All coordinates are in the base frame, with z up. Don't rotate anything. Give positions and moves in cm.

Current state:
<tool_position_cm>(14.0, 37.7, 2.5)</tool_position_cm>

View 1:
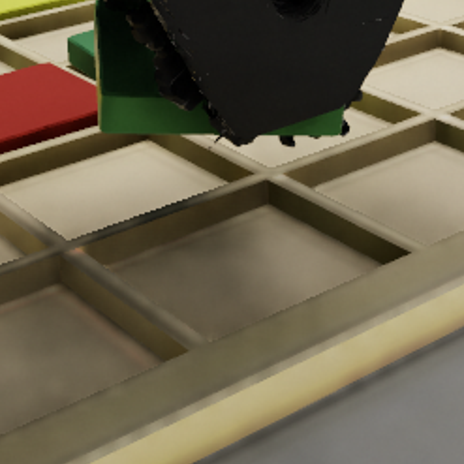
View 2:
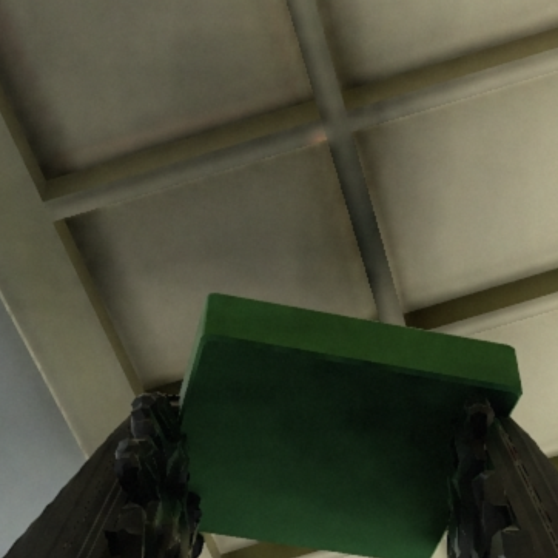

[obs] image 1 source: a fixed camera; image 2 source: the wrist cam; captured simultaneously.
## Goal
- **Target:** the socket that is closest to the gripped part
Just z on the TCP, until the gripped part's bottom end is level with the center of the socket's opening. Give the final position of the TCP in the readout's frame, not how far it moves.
(14.0, 37.7, 0.7)
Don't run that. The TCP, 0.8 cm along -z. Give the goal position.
(14.0, 37.7, 1.7)
